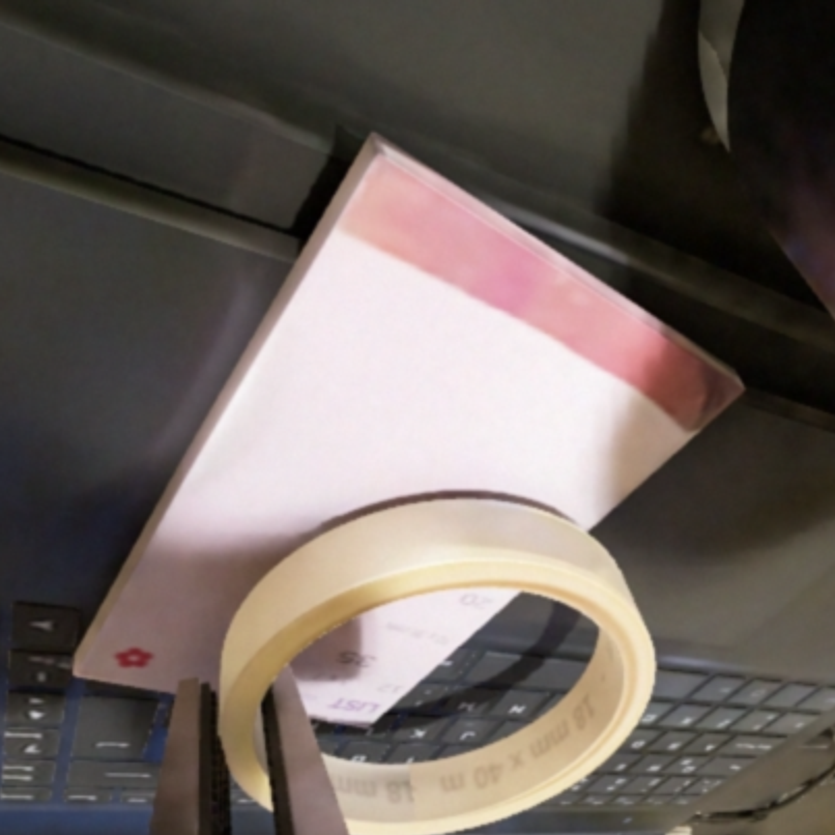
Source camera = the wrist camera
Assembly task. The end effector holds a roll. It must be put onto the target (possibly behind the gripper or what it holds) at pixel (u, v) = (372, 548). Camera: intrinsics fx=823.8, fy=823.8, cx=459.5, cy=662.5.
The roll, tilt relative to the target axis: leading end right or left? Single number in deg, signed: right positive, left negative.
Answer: 1
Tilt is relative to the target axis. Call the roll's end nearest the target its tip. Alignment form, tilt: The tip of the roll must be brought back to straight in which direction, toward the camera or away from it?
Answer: The tip must be brought back 11° toward the camera.
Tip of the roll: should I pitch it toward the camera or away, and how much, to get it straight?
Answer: Toward, 11°
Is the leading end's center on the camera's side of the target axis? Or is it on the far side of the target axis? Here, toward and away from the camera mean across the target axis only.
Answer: far side
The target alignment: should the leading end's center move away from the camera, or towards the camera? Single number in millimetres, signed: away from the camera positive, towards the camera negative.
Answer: -29.7
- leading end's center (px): (429, 661)
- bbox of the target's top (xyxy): [64, 140, 748, 729]
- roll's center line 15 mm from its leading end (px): (439, 709)
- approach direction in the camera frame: [-0.19, -0.83, 0.52]
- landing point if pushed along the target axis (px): (421, 619)
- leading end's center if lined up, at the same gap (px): (380, 594)
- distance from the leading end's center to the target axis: 30.7 mm
